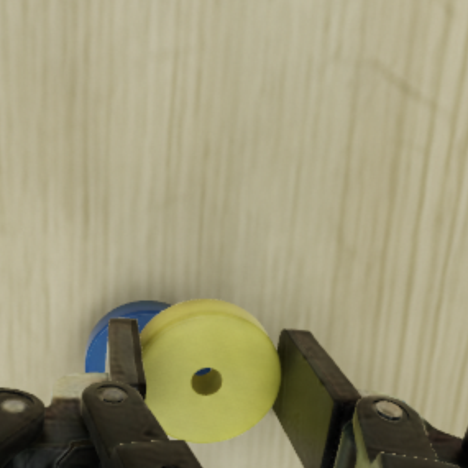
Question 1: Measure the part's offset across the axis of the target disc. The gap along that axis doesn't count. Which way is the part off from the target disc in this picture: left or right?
right
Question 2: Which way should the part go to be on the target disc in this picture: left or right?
left
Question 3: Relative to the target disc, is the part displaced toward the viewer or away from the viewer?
Toward the viewer
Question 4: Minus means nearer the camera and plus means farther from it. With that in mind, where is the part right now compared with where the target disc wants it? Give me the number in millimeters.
-9.0 mm
